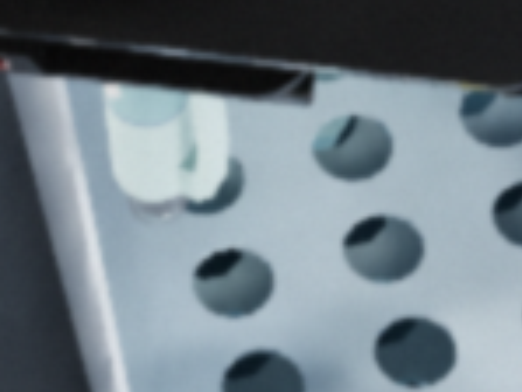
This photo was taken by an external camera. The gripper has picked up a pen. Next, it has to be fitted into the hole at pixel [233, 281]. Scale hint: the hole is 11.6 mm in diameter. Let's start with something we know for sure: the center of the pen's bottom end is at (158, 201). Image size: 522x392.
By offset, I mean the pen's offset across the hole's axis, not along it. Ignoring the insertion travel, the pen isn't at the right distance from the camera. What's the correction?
Bring it closer to the camera.
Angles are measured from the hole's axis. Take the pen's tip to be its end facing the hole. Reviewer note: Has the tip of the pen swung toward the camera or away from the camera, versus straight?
The tip has swung 5° away from the camera.
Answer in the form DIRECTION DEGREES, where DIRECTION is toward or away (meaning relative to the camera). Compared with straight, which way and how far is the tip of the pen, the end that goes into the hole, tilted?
away 5
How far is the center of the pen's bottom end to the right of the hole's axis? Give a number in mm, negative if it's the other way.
-9.6
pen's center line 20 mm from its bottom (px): (152, 141)
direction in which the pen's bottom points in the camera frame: [0.05, 0.36, 0.93]
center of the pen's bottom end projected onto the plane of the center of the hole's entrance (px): (165, 275)
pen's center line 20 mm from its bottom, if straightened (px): (152, 129)
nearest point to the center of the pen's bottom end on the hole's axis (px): (229, 207)
